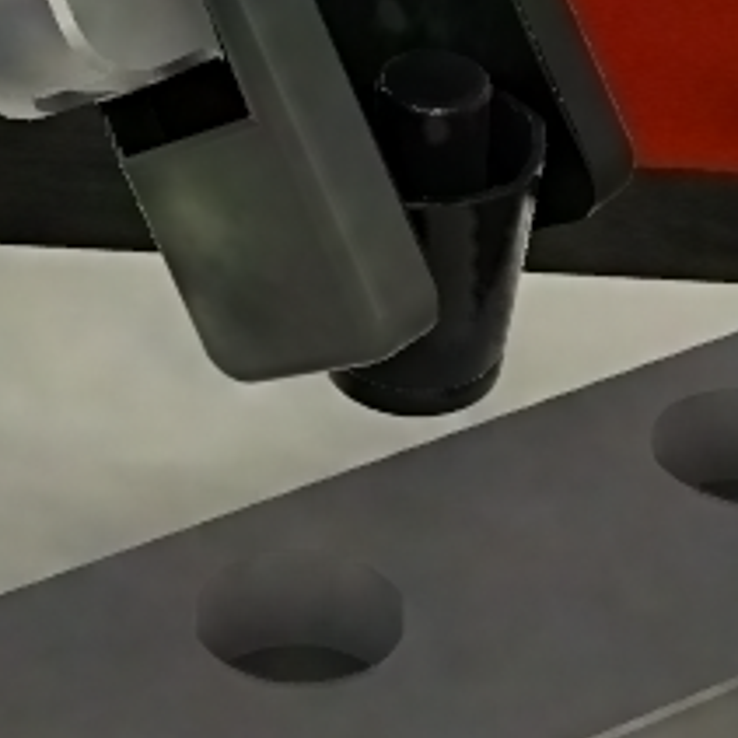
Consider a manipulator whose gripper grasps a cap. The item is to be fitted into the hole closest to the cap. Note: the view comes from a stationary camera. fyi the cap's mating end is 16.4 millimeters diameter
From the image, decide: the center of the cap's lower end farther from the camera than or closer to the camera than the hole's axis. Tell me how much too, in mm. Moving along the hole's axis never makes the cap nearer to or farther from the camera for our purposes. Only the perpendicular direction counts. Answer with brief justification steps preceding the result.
Leading end at (411, 362), hole at (299, 614)
Gap along the axis ≈ 19.2 mm
Pushed straight in, it lands at (404, 547)
Its miss has a component of 69.8 px farther from the camera
Scale that way ≈ 7.26 px/mm
Offset = 69.8 / 7.26 = 9.6 mm
Answer: farther, 9.6 mm

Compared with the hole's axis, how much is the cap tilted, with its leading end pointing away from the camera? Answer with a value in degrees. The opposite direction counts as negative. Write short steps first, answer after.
Leading end at (411, 362)
20 mm back along its center line: (427, 163)
If it were straight, that would be at (419, 151)
The difference has a component of 11.2 px closer to the camera
At about 6.43 px/mm, that's 11.2 / 6.43 = 1.7 mm
Its top leans asin(1.7 / 20) = 5° that way, so its leading end points farther from the camera
Answer: 5

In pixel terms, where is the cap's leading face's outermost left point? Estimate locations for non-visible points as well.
(320, 357)

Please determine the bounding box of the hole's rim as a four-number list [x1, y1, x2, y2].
[192, 549, 406, 683]

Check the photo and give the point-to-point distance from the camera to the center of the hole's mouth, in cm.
26.7 cm

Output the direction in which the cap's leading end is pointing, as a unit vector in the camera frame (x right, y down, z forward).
[-0.04, 0.76, 0.64]
